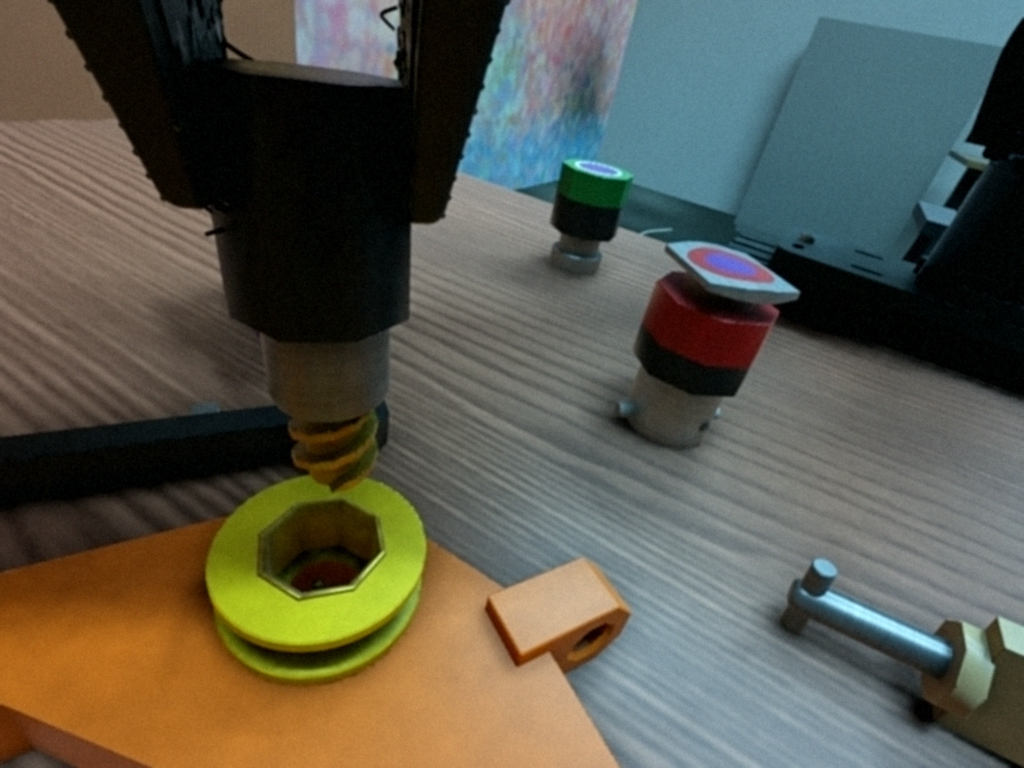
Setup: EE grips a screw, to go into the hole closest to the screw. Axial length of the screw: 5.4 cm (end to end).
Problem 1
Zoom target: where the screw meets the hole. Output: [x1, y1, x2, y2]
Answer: [50, 90, 660, 700]
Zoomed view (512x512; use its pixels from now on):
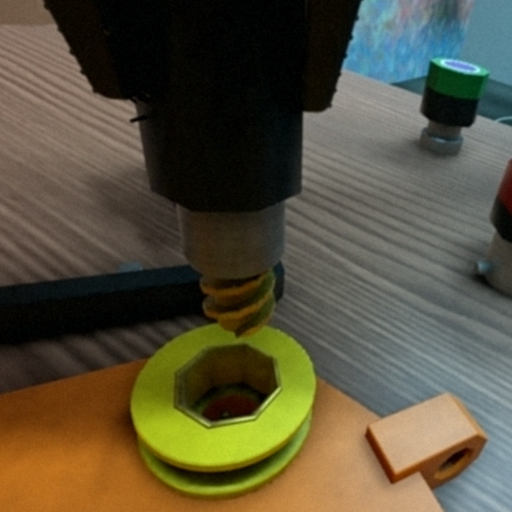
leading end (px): (241, 318)
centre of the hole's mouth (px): (228, 380)
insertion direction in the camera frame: [-0.18, 0.82, 0.55]
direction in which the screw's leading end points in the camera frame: [-0.12, 0.84, 0.53]
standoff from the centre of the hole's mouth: 1.45 cm
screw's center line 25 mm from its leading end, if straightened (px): (240, 200)
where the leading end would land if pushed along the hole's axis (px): (241, 370)
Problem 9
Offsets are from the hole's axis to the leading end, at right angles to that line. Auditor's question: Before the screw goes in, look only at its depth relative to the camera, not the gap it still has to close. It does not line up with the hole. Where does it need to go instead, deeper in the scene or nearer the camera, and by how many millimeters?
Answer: Nearer the camera, 2.0 mm
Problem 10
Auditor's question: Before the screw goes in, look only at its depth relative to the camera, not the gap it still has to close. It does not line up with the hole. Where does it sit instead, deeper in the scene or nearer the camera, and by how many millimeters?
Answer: Deeper in the scene, 2.0 mm
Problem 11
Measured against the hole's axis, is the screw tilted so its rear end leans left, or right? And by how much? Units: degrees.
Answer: 3° left
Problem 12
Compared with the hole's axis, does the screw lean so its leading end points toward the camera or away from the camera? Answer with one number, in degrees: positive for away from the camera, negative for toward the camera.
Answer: -3
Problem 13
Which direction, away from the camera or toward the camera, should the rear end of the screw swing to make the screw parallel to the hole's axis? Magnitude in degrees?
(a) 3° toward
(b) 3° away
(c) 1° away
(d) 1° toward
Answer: a
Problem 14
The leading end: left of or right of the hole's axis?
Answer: right
